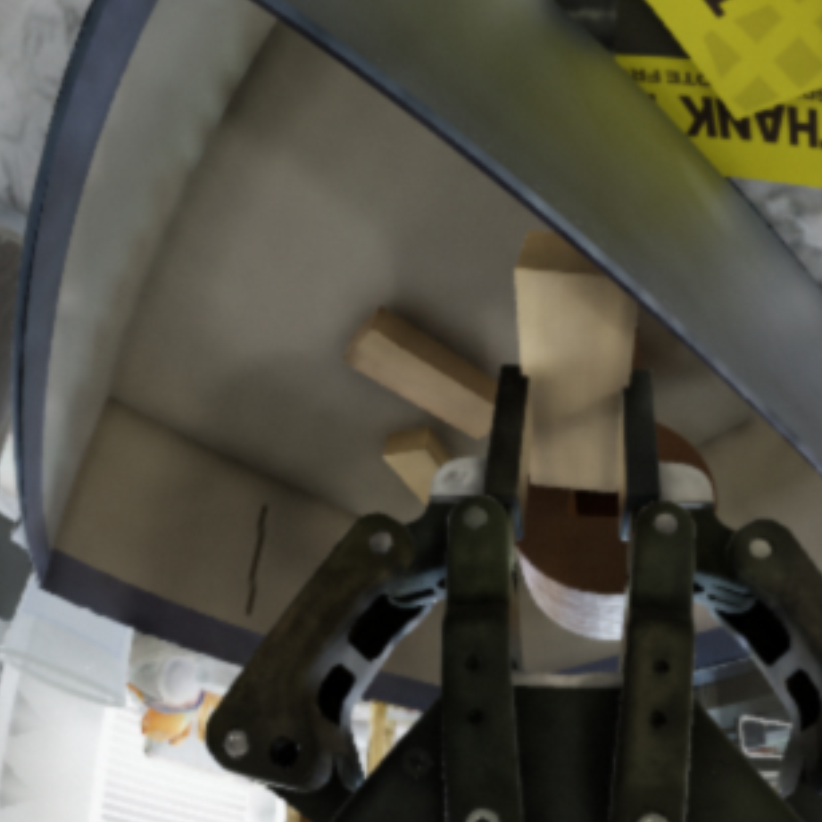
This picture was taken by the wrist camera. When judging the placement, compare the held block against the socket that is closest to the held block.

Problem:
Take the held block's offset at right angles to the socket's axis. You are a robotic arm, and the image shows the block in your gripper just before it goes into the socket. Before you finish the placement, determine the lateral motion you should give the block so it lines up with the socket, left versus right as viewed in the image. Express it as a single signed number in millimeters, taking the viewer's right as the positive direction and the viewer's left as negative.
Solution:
+10 mm

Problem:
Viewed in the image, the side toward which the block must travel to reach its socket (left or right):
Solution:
Right

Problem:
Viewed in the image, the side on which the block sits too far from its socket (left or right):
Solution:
Left

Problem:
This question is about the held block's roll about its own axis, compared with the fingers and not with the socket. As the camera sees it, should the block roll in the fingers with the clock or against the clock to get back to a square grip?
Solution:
against the clock

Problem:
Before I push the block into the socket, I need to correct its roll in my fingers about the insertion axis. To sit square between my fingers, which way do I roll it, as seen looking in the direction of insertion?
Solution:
Counterclockwise

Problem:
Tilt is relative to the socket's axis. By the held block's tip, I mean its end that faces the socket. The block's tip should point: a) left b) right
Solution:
b

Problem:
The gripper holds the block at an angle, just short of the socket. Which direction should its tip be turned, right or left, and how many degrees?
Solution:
Right, 4 degrees

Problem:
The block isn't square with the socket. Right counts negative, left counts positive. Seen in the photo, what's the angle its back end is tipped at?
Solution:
-4°

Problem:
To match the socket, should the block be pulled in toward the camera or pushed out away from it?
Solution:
Pushed out

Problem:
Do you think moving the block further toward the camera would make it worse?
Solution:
Yes

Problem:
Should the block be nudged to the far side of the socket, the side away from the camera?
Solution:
Yes
